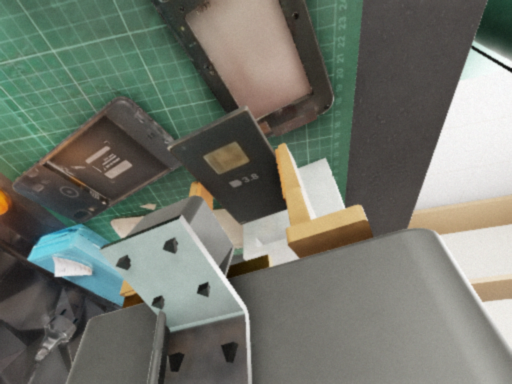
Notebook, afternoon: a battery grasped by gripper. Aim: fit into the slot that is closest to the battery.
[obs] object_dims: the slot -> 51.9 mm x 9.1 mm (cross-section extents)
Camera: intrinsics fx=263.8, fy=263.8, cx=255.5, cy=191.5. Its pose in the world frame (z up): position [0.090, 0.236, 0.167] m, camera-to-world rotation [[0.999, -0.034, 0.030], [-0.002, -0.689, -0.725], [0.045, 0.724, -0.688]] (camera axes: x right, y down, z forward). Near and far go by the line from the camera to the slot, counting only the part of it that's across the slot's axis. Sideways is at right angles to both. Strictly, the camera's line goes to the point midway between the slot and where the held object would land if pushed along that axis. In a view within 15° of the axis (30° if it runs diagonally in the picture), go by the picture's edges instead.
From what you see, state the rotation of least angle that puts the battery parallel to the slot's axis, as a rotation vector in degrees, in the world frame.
[0, 0, -1]
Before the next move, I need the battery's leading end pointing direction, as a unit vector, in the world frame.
[0.46, -0.89, 0.00]
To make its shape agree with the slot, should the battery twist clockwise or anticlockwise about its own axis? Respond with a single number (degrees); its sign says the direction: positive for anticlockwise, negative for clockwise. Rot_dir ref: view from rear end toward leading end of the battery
1
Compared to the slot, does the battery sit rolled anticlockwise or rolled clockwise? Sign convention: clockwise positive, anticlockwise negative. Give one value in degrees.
1
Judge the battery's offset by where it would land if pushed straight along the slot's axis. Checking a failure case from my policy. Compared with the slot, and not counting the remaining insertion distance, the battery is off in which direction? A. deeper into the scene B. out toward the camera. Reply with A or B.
B
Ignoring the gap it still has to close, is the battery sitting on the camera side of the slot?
Yes
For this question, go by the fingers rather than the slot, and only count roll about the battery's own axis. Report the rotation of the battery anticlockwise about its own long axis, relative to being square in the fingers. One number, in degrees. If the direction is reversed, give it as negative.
-1
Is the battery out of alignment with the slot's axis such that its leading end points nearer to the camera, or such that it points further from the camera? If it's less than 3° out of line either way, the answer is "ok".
ok
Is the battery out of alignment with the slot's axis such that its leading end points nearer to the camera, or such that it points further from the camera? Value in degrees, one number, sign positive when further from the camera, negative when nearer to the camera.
0
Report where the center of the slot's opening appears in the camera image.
(286, 232)
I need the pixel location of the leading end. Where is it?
(270, 213)
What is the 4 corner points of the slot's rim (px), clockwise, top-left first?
(256, 237), (318, 217), (321, 227), (256, 247)
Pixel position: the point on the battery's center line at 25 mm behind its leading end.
(253, 190)
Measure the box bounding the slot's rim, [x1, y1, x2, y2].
[256, 217, 321, 247]
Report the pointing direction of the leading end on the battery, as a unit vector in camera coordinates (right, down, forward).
[0.46, 0.60, 0.66]
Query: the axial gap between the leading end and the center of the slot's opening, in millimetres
30.8
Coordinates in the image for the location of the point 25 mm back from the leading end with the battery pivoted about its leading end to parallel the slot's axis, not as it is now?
(253, 190)
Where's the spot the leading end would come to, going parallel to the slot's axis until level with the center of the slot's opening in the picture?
(287, 235)
